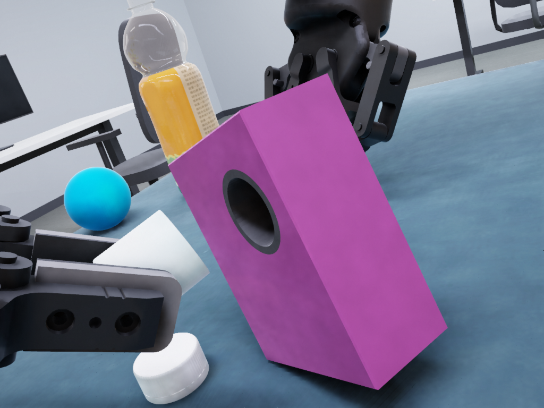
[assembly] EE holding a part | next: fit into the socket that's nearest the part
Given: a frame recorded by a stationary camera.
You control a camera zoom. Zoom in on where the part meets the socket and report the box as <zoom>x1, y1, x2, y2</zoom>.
<zoom>120, 120, 290, 290</zoom>
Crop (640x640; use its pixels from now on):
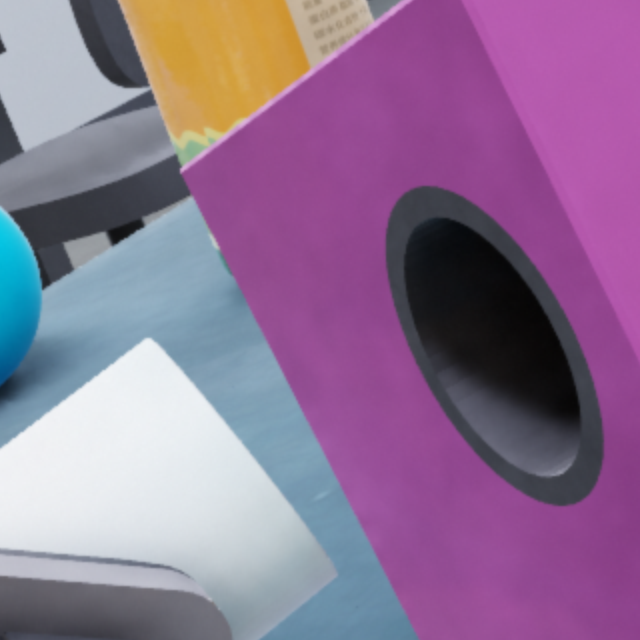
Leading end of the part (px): (243, 456)
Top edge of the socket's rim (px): (420, 222)
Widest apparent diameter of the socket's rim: 288 px
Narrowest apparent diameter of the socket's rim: 125 px
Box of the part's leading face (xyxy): [148, 336, 338, 574]
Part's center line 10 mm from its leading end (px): (145, 533)
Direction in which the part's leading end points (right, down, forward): [0.76, -0.61, 0.22]
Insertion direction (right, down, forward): [0.77, -0.43, 0.48]
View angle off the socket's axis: 64°
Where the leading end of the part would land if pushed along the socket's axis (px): (487, 324)
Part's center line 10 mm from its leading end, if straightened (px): (137, 514)
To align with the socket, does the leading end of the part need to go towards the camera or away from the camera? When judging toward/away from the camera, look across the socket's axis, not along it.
Away
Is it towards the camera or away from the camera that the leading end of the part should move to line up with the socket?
Away
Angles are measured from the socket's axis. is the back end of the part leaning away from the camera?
yes
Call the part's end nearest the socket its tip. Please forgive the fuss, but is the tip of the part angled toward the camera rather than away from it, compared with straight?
Yes
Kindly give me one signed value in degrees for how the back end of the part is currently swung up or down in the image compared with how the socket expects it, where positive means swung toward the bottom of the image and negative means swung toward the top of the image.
+10°
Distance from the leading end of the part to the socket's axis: 2.8 mm
